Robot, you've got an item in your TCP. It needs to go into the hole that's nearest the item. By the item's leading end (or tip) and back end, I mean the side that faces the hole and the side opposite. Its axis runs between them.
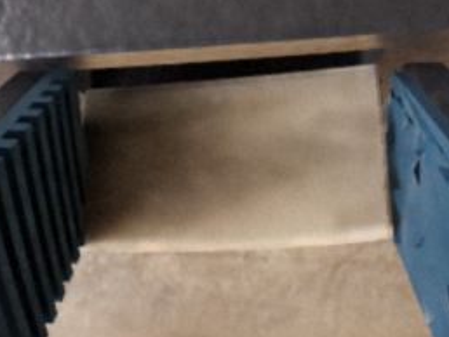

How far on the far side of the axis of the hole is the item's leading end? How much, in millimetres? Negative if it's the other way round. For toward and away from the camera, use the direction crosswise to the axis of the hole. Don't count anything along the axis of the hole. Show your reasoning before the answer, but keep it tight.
Leading end at (233, 89), hole at (221, 78)
Gap along the axis ≈ 1.1 mm
Pushed straight in, it lands at (233, 82)
Its miss has a component of 4.9 px away from the camera
Scale that way ≈ 1.78 px/mm
Offset = 4.9 / 1.78 = 2.8 mm
=> +2.8
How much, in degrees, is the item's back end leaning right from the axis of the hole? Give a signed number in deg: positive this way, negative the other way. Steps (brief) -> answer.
Leading end at (233, 89)
20 mm back along its center line: (238, 219)
If it were straight, that would be at (240, 219)
The difference has a component of 2.0 px left
At about 6.85 px/mm, that's 2.0 / 6.85 = 0.3 mm
Its back end leans asin(0.3 / 20) = 1° that way, so its leading end points right
=> -1
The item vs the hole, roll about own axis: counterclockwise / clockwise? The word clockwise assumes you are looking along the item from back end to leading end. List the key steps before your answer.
Across its leading end, its midline runs from (103, 100) to (375, 75)
Matched to the hole, that would run from (97, 95) to (373, 80)
So it's rolled about 7° counterclockwise
=> Counterclockwise
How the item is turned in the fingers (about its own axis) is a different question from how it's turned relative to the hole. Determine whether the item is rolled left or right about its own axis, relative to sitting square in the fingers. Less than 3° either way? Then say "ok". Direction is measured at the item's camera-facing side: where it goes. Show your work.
Across its leading end, its midline runs from (103, 100) to (375, 75)
Square in the fingers, that would run from (95, 94) to (372, 82)
So it's rolled about 10° left
=> Left
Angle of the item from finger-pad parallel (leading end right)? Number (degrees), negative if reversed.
-1
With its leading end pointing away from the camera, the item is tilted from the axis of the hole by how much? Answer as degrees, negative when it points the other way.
+1
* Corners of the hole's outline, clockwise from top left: (54, 70), (386, 47), (365, 81), (91, 100)
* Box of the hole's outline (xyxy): [54, 47, 386, 100]
